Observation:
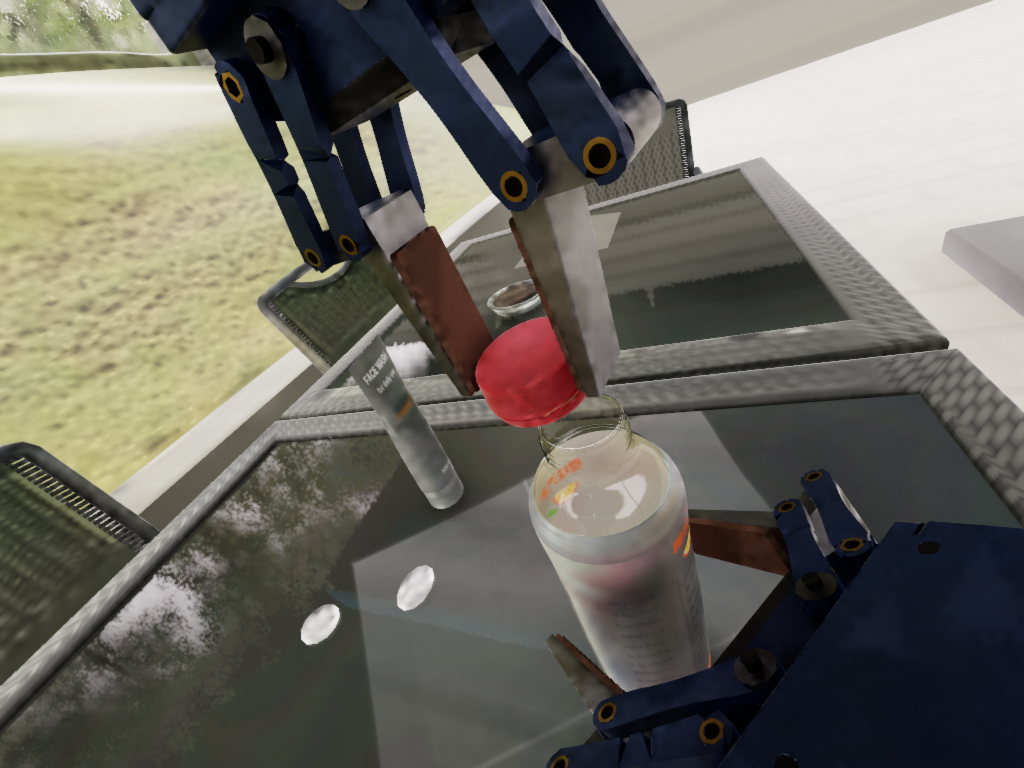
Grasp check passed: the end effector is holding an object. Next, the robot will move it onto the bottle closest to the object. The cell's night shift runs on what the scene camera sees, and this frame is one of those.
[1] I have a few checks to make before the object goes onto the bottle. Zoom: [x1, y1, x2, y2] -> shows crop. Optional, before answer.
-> [390, 250, 660, 520]
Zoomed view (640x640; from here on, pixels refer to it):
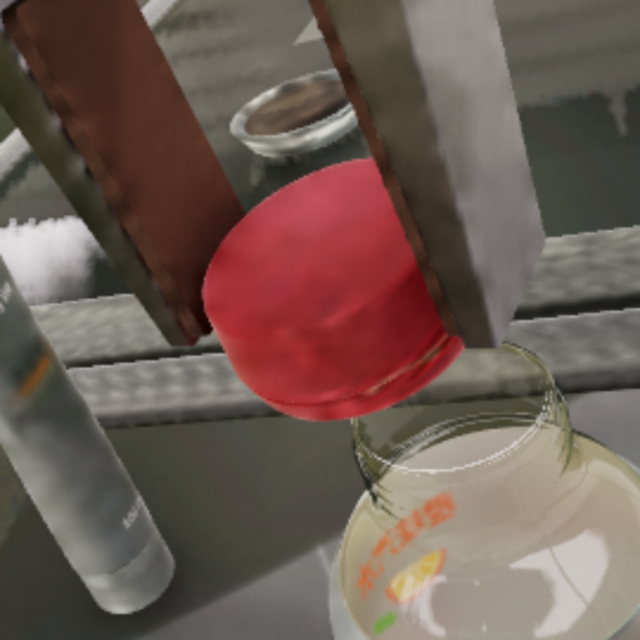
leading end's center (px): (366, 327)
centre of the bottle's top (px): (450, 402)
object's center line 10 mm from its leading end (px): (339, 279)
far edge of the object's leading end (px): (345, 259)
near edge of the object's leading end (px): (393, 411)
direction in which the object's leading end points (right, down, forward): [0.43, 0.69, 0.58]
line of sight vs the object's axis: 52°
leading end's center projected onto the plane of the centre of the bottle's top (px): (385, 380)
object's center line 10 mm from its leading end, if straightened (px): (347, 272)
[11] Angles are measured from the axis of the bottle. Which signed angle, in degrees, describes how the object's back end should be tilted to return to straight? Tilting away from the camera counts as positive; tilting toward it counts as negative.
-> +6°
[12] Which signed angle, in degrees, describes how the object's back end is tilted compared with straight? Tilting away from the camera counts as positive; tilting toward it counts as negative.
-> -6°
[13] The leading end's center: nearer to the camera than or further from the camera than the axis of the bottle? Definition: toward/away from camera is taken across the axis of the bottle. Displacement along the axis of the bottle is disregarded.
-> further
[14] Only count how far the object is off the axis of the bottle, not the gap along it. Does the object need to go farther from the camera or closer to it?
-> Closer to the camera, by 10 mm.
